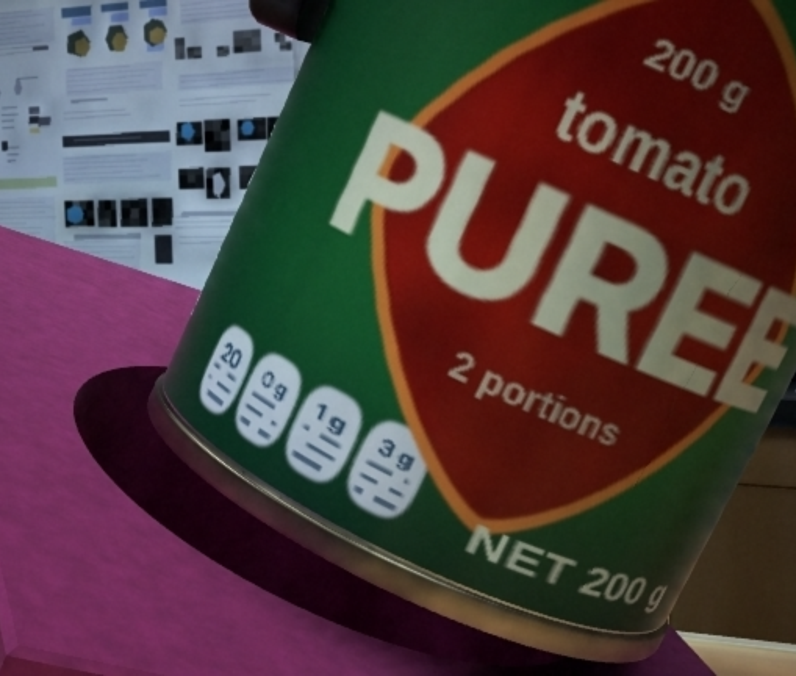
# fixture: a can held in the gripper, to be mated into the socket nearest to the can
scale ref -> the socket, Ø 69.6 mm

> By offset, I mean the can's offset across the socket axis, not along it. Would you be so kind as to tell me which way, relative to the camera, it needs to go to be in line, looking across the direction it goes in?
Away from the camera
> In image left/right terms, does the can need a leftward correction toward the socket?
Yes
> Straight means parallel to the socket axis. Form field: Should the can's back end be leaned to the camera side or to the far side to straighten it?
The back end should be leaned 5° to the camera side.
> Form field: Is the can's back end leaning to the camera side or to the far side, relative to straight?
The back end leans 5° to the far side.
